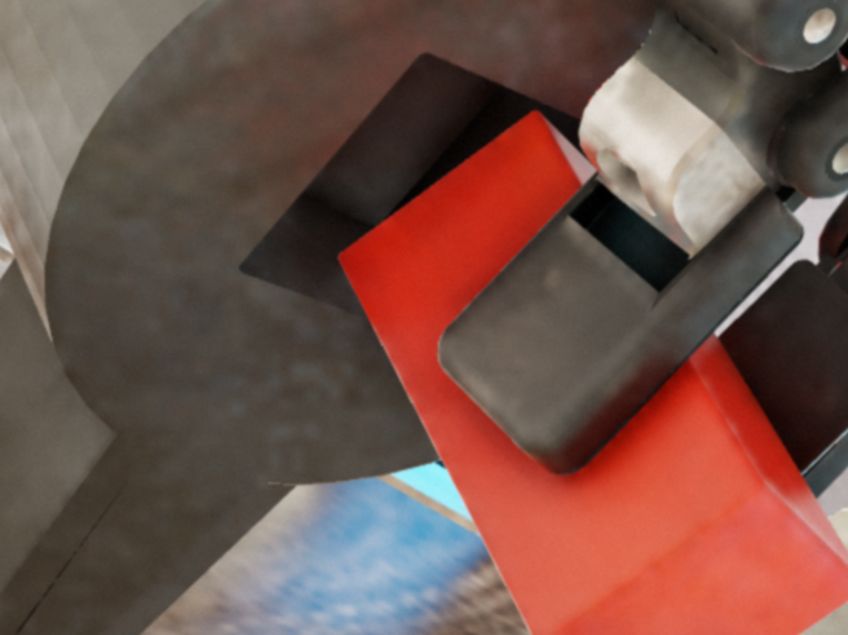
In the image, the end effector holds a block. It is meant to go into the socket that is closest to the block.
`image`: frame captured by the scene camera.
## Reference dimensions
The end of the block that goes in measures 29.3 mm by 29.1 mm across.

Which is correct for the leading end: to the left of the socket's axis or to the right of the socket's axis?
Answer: Right

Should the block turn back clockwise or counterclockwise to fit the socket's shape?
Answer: counterclockwise

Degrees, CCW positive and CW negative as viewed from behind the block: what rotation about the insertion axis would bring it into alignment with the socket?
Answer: 16°

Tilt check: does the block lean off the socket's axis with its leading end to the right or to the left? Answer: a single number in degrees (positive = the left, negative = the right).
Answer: -1

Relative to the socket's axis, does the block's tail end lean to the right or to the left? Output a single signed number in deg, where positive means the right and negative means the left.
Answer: -1

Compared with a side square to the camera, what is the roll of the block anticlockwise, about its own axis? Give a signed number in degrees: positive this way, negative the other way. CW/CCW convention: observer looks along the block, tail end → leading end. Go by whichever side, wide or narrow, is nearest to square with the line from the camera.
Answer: +11

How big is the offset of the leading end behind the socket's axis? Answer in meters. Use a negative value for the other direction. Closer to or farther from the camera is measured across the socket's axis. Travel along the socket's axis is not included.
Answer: +0.0076

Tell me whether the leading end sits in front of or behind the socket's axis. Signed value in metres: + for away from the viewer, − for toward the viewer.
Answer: +0.0076

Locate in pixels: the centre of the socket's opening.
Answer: [435, 205]

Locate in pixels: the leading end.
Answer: [493, 236]

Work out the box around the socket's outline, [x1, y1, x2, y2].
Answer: [234, 48, 628, 346]

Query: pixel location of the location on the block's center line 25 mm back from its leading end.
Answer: [577, 385]

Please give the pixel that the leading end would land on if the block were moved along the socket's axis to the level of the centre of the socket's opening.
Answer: [486, 224]

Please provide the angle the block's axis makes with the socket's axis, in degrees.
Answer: 1

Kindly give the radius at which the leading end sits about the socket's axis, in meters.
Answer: 0.0086
